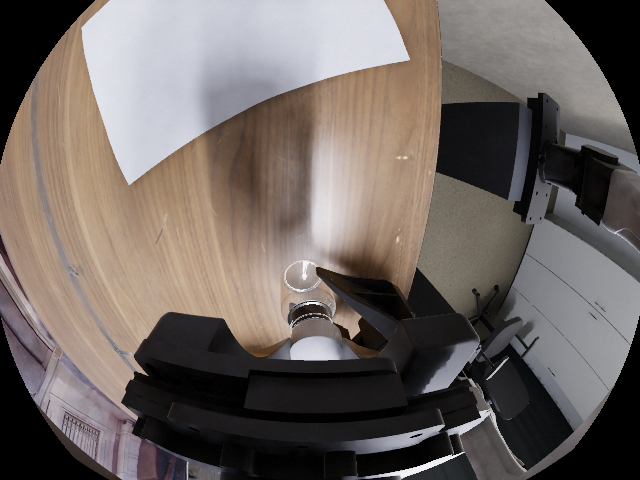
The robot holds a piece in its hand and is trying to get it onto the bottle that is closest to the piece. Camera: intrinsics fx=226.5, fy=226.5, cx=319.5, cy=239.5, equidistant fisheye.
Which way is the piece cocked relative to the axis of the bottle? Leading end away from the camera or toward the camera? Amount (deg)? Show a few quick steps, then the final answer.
Leading end at (317, 338)
10 mm back along its center line: (317, 347)
If it were straight, that would be at (319, 348)
The difference has a component of 1.2 px toward the camera
At about 0.8 px/mm, that's 1.2 / 0.8 = 1.5 mm
Its rear end leans asin(1.5 / 10) = 9° that way, so its leading end points away from the camera
=> 9° away
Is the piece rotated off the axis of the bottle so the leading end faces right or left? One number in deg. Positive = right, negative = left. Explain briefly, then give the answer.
Leading end at (317, 338)
10 mm back along its center line: (317, 347)
If it were straight, that would be at (319, 348)
The difference has a component of 1.8 px left
At about 1.42 px/mm, that's 1.8 / 1.42 = 1.3 mm
Its rear end leans asin(1.3 / 10) = 7° that way, so its leading end points right
=> 7
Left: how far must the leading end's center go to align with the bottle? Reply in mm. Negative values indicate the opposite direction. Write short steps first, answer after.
Leading end at (317, 338), bottle at (313, 333)
Gap along the axis ≈ 4.4 mm
Pushed straight on, it lands at (316, 333)
Its miss has a component of 3.5 px right
Scale that way ≈ 1.33 px/mm
Offset = 3.5 / 1.33 = 2.6 mm
=> 2.6
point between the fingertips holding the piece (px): (314, 342)
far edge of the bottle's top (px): (315, 346)
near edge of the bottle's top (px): (310, 319)
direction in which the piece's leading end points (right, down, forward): [-0.02, -0.32, 0.95]
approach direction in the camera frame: [-0.16, -0.44, 0.88]
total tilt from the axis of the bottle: 11°
